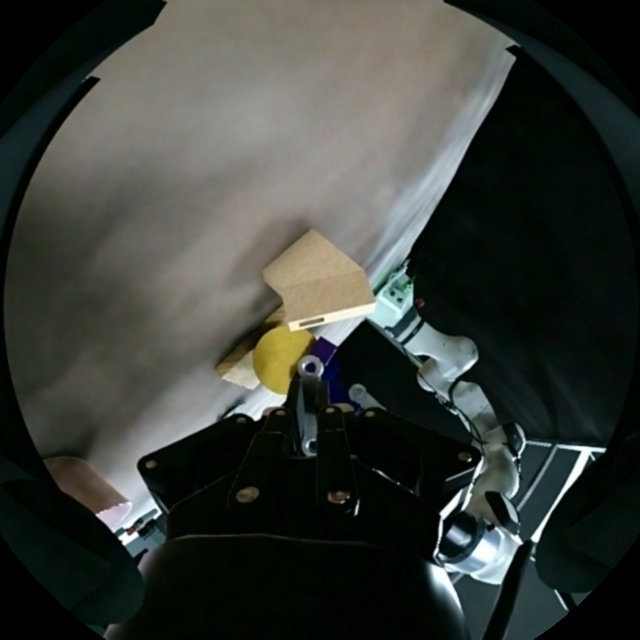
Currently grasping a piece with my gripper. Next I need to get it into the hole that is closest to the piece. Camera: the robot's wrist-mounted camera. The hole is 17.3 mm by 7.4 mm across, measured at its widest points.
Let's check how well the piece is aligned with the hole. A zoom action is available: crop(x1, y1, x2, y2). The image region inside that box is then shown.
crop(240, 290, 440, 490)
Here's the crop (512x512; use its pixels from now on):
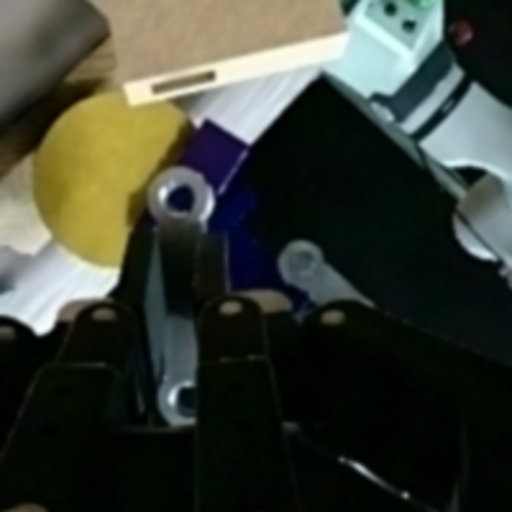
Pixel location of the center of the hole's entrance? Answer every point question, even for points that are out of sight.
(183, 82)
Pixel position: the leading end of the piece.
(179, 168)
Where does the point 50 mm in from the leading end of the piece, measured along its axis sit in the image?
(188, 362)
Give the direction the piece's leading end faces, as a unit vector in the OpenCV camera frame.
[-0.05, -0.96, 0.26]
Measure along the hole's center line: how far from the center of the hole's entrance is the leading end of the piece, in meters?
0.020 m
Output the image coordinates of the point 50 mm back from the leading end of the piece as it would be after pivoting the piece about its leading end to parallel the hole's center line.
(227, 359)
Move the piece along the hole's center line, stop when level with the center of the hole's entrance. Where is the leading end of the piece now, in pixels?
(162, 97)
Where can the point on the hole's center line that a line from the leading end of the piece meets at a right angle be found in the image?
(202, 155)
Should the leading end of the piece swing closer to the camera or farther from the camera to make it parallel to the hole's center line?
Farther
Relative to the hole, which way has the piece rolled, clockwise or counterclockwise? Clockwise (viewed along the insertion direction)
Counterclockwise
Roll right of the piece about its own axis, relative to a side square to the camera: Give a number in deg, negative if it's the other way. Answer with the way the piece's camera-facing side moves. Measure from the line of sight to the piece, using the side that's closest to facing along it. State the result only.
-13
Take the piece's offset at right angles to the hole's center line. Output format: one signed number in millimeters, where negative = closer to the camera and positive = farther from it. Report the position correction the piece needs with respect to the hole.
-6
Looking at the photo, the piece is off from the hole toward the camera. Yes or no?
No
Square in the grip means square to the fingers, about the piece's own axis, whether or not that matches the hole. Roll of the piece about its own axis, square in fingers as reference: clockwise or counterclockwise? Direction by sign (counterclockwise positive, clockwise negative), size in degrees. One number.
10
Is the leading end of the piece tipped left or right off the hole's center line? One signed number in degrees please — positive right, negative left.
11
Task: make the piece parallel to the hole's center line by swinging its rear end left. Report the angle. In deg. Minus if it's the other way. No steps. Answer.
-11
